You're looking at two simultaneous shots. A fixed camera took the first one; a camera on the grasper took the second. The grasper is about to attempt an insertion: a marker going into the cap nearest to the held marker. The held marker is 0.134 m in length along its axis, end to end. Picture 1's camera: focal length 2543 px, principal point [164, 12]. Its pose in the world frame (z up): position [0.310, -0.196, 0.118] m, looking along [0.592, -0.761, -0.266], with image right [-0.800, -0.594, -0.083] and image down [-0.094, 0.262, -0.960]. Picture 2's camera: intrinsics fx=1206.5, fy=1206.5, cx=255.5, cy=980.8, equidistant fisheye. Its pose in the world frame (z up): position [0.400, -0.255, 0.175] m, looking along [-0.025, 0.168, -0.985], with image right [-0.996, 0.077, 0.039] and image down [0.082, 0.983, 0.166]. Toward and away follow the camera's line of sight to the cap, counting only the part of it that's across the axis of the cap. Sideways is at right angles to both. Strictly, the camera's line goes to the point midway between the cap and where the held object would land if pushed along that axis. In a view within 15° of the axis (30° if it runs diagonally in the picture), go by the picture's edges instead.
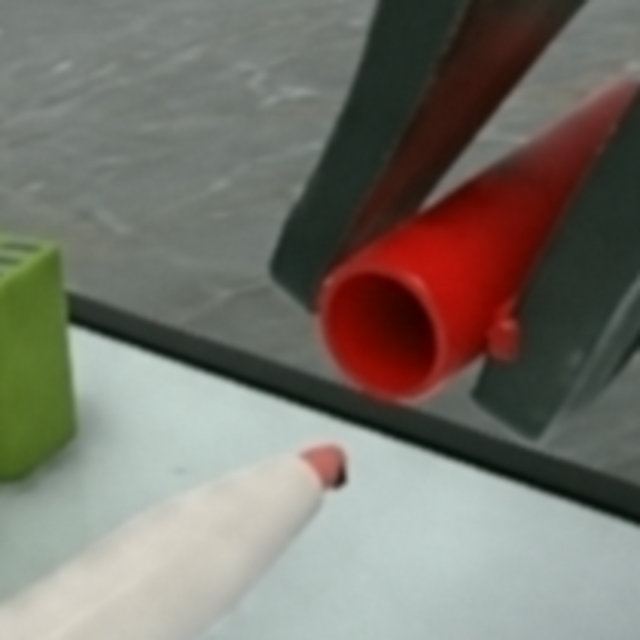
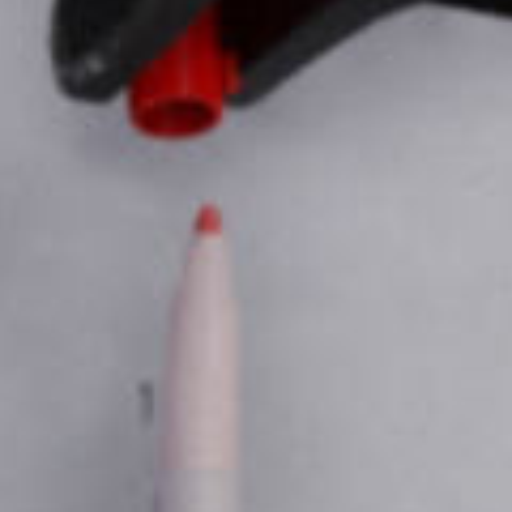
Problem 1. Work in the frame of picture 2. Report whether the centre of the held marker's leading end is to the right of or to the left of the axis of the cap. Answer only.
right
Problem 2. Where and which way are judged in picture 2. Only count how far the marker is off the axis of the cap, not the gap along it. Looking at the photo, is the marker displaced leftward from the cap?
No
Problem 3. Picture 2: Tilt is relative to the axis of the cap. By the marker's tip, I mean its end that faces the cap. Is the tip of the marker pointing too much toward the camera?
Yes
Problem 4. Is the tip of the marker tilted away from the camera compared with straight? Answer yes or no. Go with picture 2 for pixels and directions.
no
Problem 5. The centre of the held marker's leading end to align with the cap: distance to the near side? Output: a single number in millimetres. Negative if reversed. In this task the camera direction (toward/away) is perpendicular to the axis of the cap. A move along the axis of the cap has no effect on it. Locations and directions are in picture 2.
4.0
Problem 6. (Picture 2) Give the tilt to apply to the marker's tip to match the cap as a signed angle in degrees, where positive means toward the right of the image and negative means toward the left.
-6°
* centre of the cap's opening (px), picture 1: [381, 332]
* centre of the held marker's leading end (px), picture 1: [341, 454]
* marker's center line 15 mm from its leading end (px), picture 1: [189, 564]
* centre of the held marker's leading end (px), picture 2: [209, 206]
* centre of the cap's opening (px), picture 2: [176, 117]
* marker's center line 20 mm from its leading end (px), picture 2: [202, 367]
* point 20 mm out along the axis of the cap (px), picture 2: [188, 269]
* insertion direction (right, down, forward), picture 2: [-0.08, -0.98, -0.18]
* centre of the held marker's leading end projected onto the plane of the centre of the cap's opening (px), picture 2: [203, 132]
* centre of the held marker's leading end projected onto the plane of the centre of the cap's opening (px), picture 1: [422, 392]
